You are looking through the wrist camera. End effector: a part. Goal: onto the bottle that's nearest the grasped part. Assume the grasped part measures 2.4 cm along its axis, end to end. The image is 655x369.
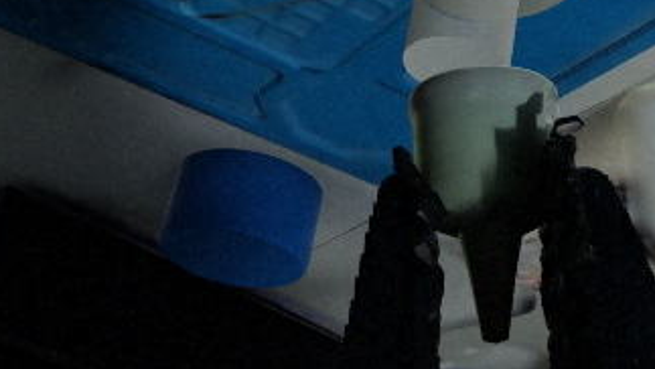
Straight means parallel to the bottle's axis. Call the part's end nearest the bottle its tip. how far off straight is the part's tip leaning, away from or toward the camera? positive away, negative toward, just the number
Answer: -5°

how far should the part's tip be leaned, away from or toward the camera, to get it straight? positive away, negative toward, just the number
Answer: +5°

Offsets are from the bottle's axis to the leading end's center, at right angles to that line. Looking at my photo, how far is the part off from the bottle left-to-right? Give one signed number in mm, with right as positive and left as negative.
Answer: +3.2 mm

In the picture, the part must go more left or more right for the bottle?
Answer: More left

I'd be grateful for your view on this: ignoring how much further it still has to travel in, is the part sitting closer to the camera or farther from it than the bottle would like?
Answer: closer

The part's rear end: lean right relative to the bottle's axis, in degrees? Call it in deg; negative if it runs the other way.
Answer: +10

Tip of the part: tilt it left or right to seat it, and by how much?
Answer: Right by 10°

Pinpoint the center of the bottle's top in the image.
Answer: (455, 66)

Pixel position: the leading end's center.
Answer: (483, 99)

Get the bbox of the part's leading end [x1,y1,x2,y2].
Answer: [407, 64, 558, 130]

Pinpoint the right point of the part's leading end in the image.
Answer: (558, 98)

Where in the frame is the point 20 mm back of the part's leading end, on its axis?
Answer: (494, 297)

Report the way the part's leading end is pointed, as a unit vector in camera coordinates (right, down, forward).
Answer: [-0.06, -0.89, 0.45]

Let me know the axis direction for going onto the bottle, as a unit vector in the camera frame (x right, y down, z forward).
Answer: [0.12, -0.84, 0.53]

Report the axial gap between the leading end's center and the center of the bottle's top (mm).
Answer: 3.9 mm

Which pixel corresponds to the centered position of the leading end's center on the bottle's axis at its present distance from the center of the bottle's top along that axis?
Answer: (450, 99)

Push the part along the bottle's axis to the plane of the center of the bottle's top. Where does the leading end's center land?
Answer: (487, 66)

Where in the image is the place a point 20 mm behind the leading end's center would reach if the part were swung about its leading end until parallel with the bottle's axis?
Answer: (456, 289)
